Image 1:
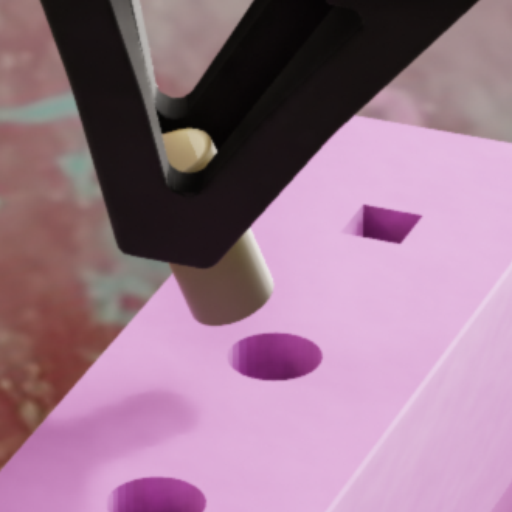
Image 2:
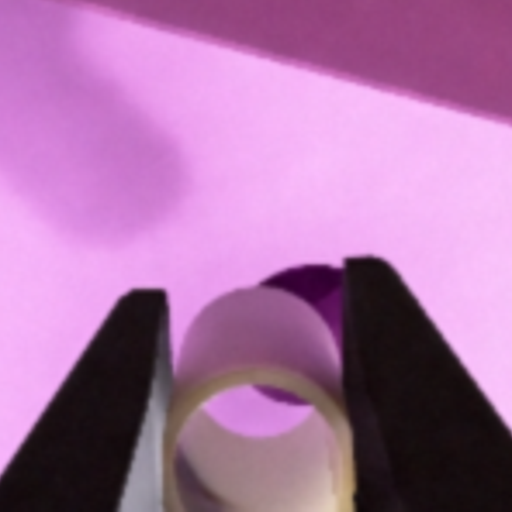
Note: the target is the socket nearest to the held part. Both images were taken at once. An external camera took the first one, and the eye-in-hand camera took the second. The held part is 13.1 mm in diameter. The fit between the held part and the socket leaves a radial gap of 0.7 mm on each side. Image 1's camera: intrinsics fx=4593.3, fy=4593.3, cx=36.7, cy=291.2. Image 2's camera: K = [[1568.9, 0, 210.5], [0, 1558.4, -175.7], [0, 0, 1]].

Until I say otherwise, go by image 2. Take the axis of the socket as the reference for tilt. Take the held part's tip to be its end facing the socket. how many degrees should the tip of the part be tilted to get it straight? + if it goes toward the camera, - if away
+20°
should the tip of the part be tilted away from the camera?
no
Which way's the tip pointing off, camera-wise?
Away from the camera.
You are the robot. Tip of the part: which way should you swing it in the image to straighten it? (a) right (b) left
b
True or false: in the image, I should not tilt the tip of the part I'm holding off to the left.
False
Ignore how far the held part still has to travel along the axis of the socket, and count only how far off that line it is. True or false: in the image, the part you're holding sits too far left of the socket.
True
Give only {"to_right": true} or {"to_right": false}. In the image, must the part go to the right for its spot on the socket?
{"to_right": true}
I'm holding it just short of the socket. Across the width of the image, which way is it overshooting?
To the left.
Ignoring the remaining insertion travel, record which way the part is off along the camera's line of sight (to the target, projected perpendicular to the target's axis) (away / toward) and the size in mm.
Toward, 7.0 mm
